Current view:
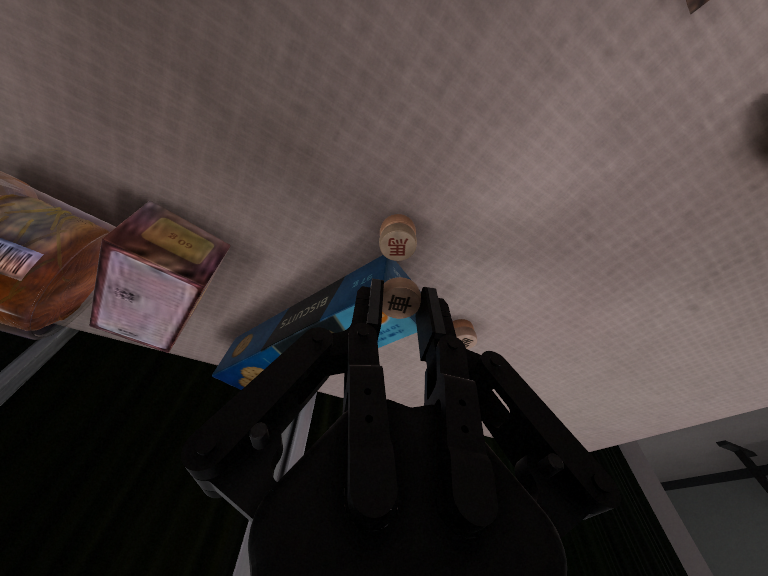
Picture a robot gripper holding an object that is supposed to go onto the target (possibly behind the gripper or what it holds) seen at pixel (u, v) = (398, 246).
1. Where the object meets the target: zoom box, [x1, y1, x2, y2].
[310, 190, 450, 330]
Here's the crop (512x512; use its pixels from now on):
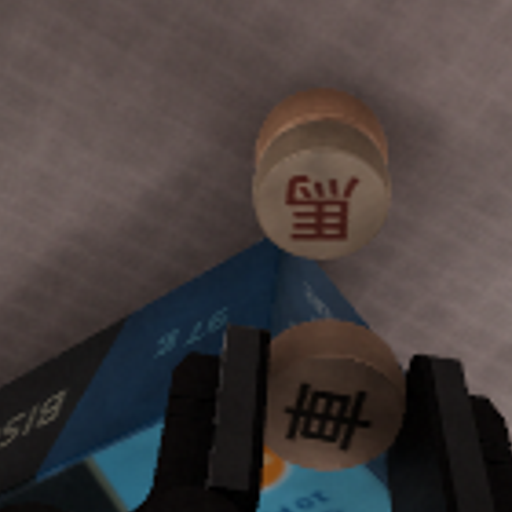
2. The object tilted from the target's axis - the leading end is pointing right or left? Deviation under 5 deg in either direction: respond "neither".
neither
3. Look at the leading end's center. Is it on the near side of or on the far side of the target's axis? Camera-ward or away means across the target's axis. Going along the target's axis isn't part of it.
Far side
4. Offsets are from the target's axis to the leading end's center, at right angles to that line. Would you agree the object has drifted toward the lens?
No
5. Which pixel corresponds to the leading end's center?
[327, 376]
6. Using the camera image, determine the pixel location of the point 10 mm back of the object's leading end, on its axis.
[328, 415]
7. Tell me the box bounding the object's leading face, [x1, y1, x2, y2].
[254, 316, 400, 432]
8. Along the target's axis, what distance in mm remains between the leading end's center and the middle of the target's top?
30.1 mm
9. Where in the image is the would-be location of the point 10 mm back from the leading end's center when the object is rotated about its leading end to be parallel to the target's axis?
[328, 420]
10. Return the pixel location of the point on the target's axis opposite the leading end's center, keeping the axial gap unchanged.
[326, 318]
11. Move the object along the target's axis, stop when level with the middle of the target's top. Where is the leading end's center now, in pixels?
[323, 264]
